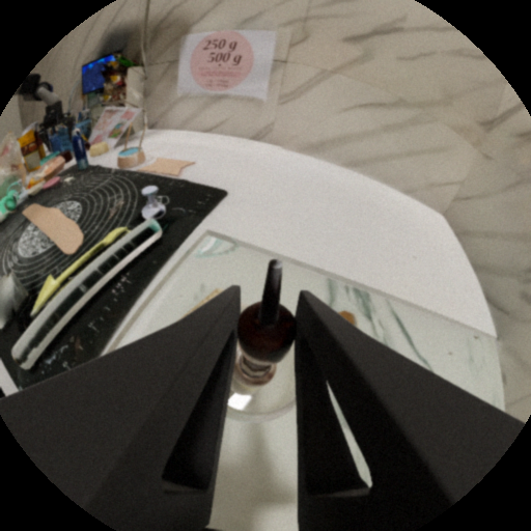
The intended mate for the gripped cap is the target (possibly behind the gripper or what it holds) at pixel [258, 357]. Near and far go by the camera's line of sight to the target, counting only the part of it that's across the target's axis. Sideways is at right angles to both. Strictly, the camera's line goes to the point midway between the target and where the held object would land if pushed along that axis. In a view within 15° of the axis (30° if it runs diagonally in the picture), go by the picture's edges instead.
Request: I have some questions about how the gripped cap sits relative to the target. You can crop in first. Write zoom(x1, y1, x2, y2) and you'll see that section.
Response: zoom(160, 240, 350, 430)
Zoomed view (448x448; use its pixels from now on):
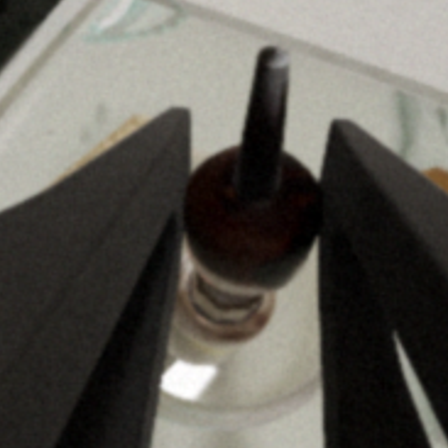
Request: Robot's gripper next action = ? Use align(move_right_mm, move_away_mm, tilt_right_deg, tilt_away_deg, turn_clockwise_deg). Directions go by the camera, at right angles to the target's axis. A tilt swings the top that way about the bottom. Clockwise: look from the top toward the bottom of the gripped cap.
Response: align(0.3, 0.2, 7, -2, 0)
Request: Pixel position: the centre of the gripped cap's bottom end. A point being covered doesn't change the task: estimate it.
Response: (247, 242)
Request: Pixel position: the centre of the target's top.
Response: (233, 275)
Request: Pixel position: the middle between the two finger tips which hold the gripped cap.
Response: (257, 148)
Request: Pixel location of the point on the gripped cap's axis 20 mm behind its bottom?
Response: (257, 178)
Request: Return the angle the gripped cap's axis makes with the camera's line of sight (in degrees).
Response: 26
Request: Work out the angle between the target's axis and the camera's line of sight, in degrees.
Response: 18
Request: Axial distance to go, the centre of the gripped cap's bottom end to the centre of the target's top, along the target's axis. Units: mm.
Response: 20.9 mm
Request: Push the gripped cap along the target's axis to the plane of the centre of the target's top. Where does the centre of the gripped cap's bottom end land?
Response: (231, 276)
